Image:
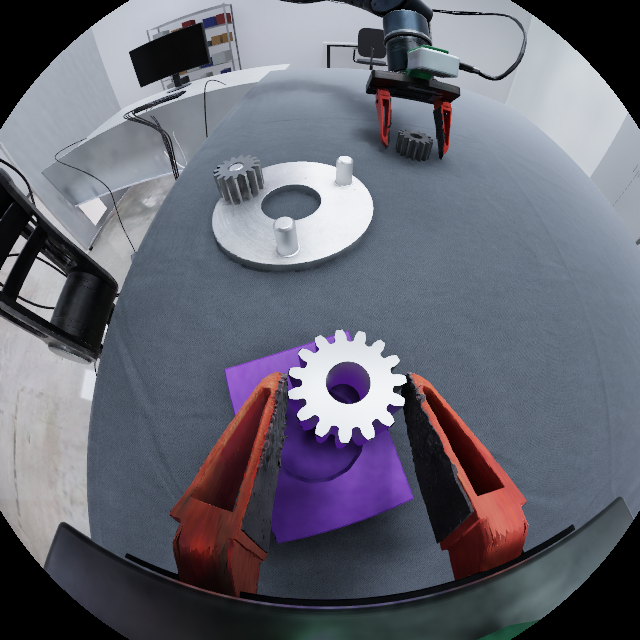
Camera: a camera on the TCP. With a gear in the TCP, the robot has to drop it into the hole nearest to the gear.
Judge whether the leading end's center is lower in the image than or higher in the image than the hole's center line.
Higher
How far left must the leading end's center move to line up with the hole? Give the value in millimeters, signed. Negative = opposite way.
12.8
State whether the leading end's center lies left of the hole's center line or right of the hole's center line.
Right
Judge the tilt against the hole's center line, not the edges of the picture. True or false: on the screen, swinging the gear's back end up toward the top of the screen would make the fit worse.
True
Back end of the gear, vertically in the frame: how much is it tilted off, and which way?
7°, up
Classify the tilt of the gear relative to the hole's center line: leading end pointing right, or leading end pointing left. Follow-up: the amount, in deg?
0°
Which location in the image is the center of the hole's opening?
(313, 434)
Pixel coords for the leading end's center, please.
(342, 400)
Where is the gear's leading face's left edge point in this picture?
(293, 400)
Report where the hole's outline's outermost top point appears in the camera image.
(313, 384)
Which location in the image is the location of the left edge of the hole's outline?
(263, 432)
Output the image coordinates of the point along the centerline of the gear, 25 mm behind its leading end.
(348, 382)
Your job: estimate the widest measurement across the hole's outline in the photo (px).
101 px
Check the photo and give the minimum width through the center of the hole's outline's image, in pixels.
97 px
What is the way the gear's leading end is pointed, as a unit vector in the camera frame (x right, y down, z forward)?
[0.01, 0.53, 0.85]
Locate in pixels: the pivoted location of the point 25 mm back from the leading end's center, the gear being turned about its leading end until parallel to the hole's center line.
(348, 391)
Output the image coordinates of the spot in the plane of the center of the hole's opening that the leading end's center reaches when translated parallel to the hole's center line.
(341, 401)
